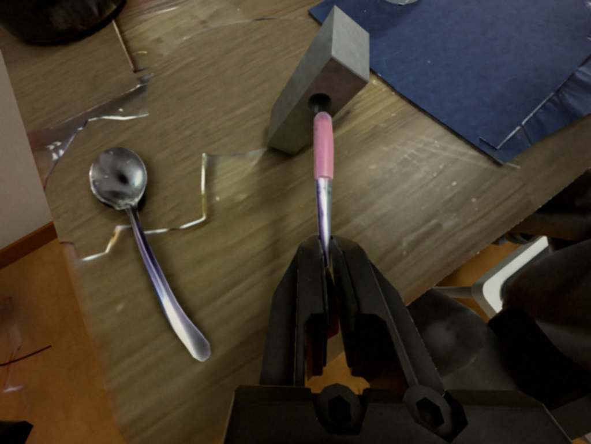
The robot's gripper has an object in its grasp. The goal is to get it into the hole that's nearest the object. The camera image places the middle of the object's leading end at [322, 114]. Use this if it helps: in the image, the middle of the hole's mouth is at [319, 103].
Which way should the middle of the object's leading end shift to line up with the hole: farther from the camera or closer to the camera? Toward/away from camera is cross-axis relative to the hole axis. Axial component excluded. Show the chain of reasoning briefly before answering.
Leading end at [322, 114], hole at [319, 103]
Gap along the axis ≈ 4.5 mm
Pushed straight in, it lands at [322, 108]
Its miss has a component of 5.3 px farther from the camera
Scale that way ≈ 1.36 px/mm
Offset = 5.3 / 1.36 = 3.9 mm
So: Closer
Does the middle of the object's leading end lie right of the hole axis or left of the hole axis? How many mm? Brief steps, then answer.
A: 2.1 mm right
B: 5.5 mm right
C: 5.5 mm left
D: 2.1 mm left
Leading end at [322, 114], hole at [319, 103]
Gap along the axis ≈ 4.5 mm
Pushed straight in, it lands at [322, 108]
Its miss has a component of 3.6 px right
Scale that way ≈ 1.7 px/mm
Offset = 3.6 / 1.7 = 2.1 mm
So: A
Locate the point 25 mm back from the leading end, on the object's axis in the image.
[322, 151]
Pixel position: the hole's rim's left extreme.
[307, 103]
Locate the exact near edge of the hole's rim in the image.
[320, 92]
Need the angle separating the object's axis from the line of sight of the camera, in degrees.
46
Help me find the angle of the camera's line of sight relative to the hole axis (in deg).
45
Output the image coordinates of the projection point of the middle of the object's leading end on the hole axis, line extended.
[319, 109]
